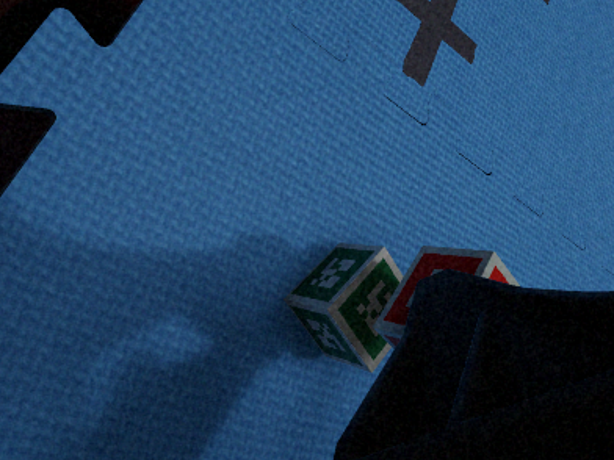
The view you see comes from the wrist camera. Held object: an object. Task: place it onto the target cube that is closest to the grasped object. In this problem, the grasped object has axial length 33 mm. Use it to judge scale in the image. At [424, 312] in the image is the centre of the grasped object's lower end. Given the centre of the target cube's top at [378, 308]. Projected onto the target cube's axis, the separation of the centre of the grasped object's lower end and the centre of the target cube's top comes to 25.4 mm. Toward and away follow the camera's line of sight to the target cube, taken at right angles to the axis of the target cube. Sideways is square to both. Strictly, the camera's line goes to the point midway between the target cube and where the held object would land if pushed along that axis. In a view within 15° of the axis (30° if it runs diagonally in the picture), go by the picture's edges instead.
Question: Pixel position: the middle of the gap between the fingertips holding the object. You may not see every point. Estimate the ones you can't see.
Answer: [458, 311]
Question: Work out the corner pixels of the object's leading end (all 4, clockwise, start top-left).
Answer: [422, 245], [468, 300], [426, 382], [371, 327]
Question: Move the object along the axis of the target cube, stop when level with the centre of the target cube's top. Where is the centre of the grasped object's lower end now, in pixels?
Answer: [379, 303]
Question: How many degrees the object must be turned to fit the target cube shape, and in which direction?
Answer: 9° clockwise
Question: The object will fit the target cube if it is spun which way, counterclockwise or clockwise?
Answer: clockwise
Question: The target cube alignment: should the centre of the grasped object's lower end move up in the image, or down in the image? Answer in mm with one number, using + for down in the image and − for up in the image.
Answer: +1.7
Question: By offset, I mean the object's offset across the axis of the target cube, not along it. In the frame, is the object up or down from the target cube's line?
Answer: It's up from the line in the frame.
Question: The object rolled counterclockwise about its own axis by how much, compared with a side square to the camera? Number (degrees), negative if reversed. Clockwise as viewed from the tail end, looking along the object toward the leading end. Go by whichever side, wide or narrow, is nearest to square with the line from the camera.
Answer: -26
